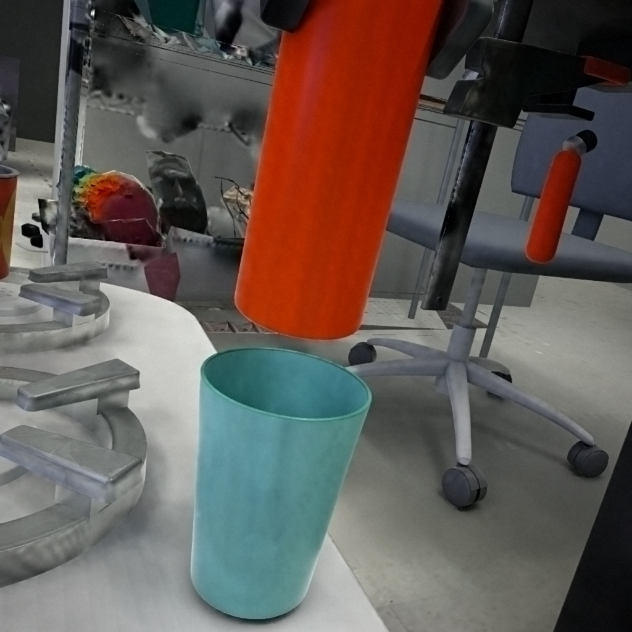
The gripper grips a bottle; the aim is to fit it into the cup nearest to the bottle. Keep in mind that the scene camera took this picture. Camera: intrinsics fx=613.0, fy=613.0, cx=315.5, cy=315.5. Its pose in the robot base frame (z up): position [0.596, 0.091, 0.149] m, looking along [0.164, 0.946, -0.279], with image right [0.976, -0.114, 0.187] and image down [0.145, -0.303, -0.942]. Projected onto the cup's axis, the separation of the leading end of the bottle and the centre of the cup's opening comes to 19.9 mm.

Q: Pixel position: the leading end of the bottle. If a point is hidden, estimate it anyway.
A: (297,312)
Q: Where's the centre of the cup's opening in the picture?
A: (287,379)
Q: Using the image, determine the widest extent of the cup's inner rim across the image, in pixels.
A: 166 px
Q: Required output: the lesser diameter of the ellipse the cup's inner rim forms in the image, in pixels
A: 64 px
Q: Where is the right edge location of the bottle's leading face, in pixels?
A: (360,325)
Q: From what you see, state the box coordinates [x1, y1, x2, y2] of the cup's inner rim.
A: [204, 347, 367, 417]
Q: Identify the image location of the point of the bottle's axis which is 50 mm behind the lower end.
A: (338,124)
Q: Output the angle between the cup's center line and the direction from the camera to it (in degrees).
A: 68°
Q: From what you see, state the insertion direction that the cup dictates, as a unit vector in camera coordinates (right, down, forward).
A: [-0.19, 0.94, 0.28]
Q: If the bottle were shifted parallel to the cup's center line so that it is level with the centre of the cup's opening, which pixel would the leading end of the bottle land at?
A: (284,379)
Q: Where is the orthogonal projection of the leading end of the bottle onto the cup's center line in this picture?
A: (300,312)
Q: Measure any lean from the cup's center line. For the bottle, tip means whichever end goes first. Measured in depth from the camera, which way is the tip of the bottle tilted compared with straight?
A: Away from the camera
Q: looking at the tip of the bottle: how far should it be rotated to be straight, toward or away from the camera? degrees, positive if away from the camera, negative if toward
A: -6°
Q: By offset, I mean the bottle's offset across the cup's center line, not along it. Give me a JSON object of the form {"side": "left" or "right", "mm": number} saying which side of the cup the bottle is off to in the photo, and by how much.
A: {"side": "left", "mm": 0.7}
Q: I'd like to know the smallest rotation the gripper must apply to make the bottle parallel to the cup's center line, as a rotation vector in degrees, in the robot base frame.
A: [-6, -1, 0]
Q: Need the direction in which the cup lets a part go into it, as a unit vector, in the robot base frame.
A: [0.00, 0.00, -1.00]
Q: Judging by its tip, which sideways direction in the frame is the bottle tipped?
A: Left
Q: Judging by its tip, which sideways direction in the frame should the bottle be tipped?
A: Right
